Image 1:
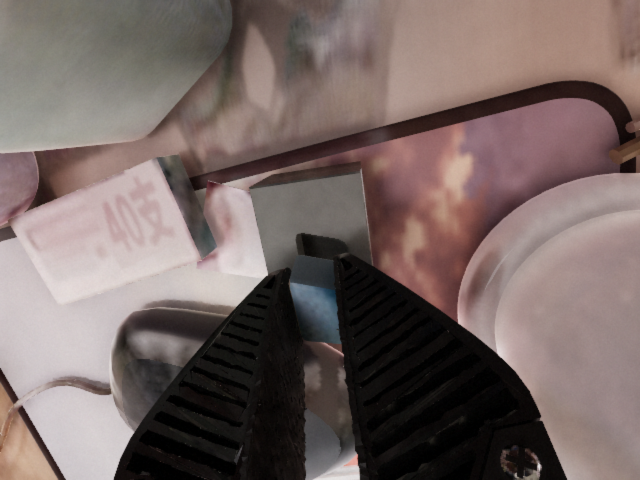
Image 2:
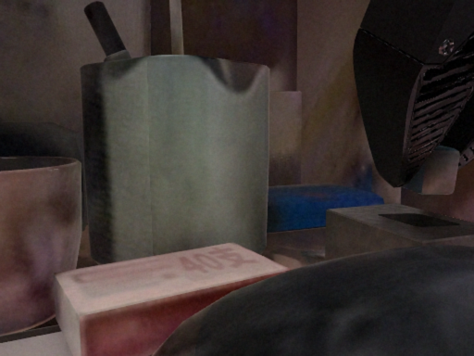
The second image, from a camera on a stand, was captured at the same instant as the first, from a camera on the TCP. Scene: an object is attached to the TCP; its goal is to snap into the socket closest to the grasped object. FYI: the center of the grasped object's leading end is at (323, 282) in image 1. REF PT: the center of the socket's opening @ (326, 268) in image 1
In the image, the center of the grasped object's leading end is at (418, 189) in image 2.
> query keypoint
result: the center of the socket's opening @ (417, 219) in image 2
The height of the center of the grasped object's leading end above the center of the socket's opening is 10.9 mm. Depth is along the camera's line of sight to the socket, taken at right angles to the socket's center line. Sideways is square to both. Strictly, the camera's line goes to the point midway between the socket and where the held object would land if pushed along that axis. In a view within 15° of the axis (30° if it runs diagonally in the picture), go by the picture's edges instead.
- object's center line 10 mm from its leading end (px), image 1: (320, 302)
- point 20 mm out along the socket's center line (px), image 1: (319, 297)
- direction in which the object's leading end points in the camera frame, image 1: [0.08, -0.41, 0.91]
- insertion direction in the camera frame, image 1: [0.11, -0.31, 0.94]
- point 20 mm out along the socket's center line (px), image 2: (419, 163)
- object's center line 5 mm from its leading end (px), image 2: (420, 175)
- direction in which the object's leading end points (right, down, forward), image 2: [-0.05, 0.97, 0.23]
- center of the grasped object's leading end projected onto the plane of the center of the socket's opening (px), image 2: (417, 219)
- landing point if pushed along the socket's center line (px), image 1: (326, 268)

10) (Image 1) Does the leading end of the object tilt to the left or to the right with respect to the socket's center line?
left

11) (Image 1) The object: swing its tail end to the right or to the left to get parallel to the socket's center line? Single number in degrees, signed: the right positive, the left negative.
-3

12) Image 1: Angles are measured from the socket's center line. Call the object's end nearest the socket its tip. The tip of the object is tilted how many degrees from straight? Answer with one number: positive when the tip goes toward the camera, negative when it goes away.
+6°

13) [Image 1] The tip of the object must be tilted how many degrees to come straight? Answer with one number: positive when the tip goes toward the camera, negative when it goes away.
-6°
